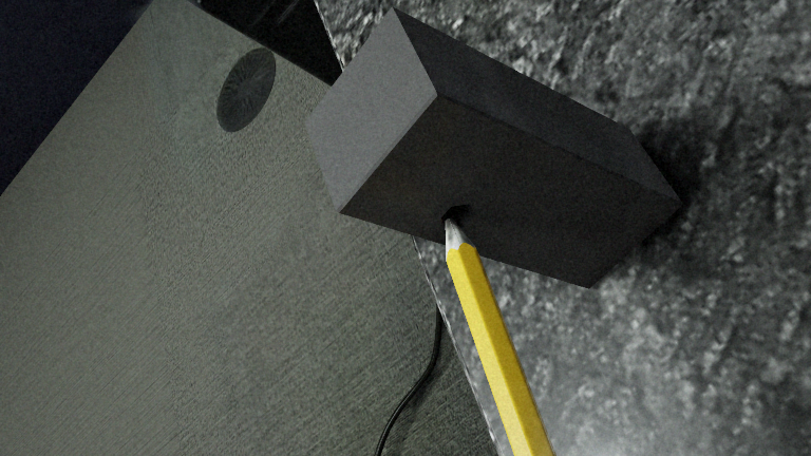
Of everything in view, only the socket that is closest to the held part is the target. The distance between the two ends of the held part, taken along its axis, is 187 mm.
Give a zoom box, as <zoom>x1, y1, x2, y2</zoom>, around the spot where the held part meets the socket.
<zoom>370, 180, 530, 340</zoom>
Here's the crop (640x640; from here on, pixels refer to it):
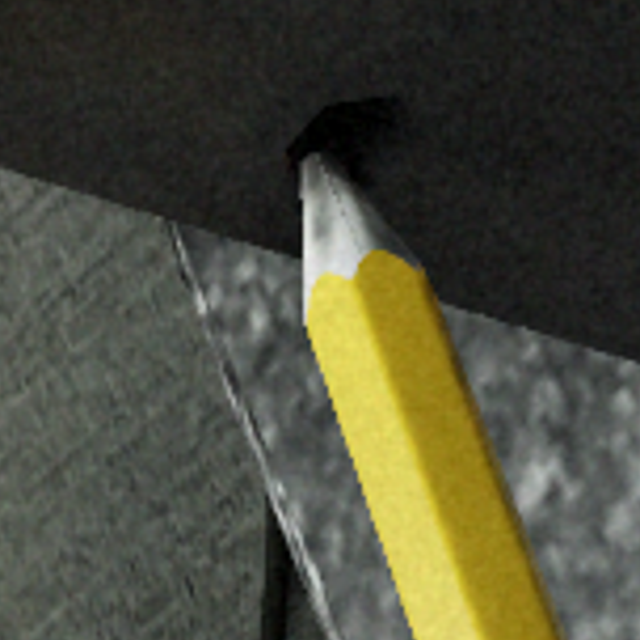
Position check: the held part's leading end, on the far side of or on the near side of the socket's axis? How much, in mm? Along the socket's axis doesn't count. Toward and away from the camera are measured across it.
1.9 mm to the near side
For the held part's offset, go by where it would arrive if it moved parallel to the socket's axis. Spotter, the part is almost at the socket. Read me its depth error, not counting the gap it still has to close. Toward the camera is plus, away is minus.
+1.9 mm
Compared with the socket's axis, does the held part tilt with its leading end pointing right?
Yes
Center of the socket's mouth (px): x=351, y=146
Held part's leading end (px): x=315, y=157
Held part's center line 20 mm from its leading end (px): x=417, y=435
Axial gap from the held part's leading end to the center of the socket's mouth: 1.2 mm
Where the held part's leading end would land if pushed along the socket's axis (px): x=309, y=143
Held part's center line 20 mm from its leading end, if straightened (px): x=441, y=430
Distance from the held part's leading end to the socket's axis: 2.9 mm
